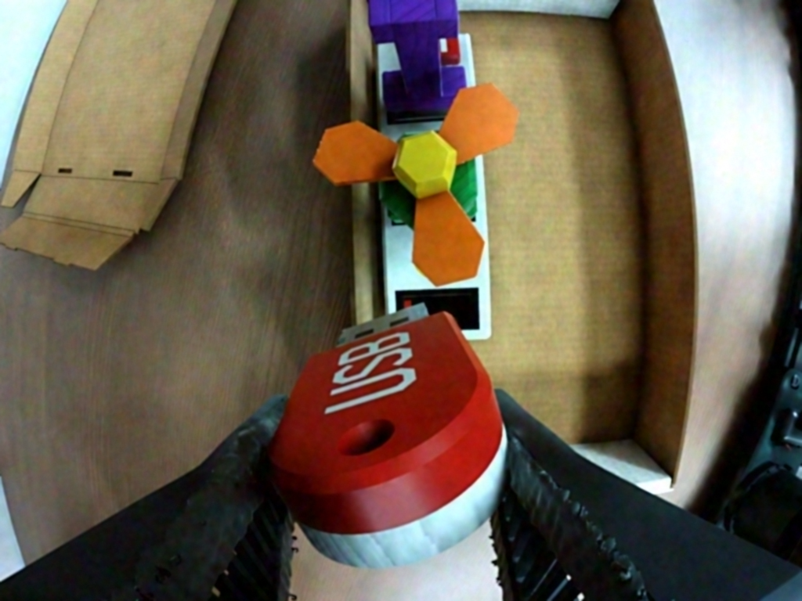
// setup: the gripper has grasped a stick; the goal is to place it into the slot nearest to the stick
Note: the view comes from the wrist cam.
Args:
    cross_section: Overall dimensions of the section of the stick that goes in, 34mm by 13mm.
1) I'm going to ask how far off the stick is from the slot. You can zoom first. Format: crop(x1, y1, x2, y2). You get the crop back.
crop(90, 191, 500, 601)
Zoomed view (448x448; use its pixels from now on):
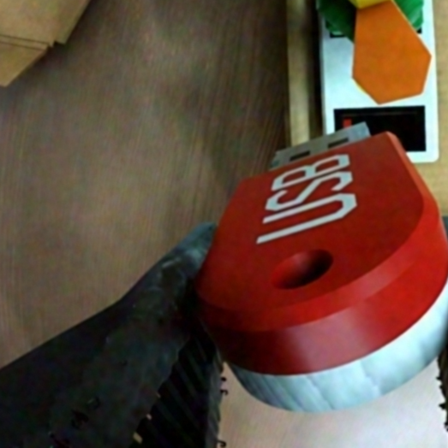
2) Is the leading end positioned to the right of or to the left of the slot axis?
Left
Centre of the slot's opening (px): (380, 130)
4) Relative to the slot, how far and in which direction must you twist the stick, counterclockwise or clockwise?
Twist it 16° clockwise.
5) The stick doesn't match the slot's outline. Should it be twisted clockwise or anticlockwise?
clockwise
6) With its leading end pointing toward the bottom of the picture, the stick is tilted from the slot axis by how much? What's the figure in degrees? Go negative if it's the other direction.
-7
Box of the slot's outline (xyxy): [337, 109, 422, 150]
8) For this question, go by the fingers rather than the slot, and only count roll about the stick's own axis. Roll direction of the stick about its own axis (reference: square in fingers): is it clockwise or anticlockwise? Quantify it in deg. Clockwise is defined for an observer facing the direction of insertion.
Anticlockwise, 18°
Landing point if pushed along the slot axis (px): (340, 136)
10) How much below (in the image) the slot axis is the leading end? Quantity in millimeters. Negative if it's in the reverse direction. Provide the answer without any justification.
3.2
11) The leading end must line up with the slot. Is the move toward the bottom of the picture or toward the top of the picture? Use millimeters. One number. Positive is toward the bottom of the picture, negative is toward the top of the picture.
-3.2
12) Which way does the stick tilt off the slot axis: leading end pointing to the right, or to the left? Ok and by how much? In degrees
Left, 8°
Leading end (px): (325, 152)
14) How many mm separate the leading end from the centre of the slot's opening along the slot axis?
Unclear from nearly end-on: about 32 to 53 mm. A look from the side would settle it.
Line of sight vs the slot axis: 6°
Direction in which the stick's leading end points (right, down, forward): [-0.03, -0.21, 0.98]
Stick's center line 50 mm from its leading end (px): (325, 207)
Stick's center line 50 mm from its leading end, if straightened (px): (296, 182)
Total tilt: 11°
